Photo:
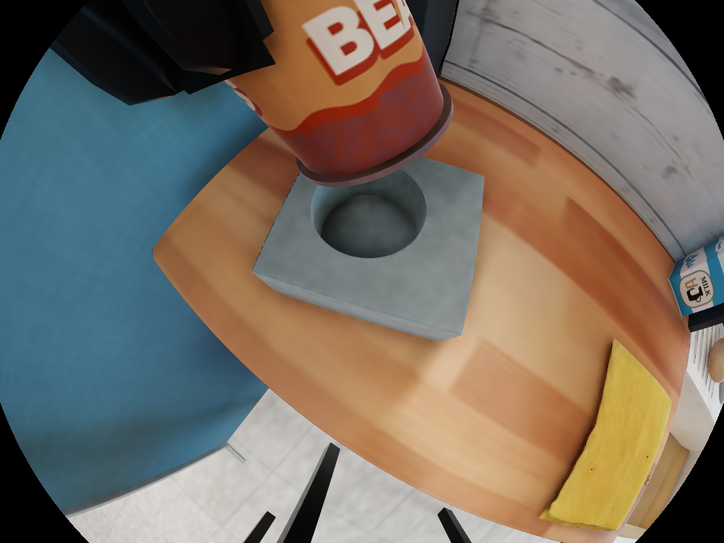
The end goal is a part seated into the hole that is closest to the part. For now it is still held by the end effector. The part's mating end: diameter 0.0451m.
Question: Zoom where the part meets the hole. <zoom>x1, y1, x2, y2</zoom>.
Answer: <zoom>80, 0, 530, 450</zoom>
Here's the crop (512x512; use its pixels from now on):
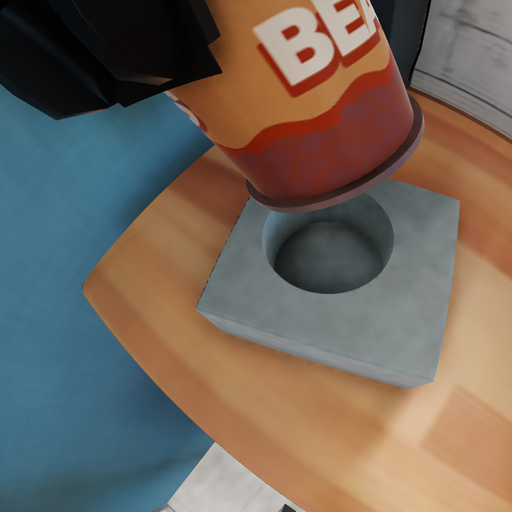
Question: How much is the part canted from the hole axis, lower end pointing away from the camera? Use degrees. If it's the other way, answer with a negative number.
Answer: -5
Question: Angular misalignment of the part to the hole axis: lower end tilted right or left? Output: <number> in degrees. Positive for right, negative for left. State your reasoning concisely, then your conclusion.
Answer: Lower end at (329, 140)
30 mm back along its center line: (261, 34)
If it were straight, that would be at (329, 21)
The difference has a component of 70.9 px left
At about 5.59 px/mm, that's 70.9 / 5.59 = 12.7 mm
Its top leans asin(12.7 / 30) = 25° that way, so its lower end points right
Answer: +25
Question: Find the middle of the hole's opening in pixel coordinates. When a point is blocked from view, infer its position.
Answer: (328, 232)
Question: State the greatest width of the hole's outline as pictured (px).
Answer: 132 px
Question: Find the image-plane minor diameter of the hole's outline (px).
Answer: 110 px
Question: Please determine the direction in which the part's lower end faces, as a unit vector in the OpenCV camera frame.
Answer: [0.44, 0.37, 0.82]
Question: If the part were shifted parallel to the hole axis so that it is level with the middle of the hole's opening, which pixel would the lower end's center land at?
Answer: (328, 230)
